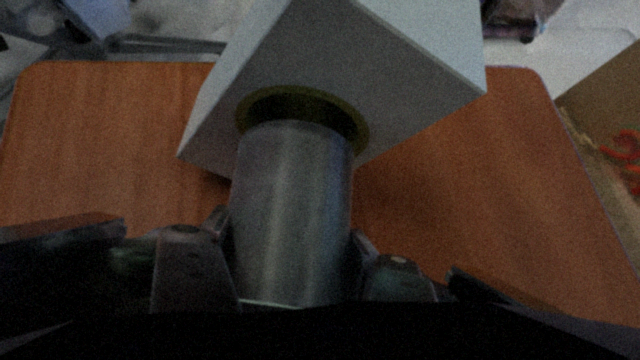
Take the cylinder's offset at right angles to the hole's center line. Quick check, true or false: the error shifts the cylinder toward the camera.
False
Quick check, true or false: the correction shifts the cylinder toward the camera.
True
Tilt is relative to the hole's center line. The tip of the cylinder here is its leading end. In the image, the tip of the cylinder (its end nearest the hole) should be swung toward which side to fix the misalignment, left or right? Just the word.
right
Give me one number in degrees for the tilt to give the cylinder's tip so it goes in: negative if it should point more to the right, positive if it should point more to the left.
-3°
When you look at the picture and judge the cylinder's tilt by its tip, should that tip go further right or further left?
The tip should go further right.
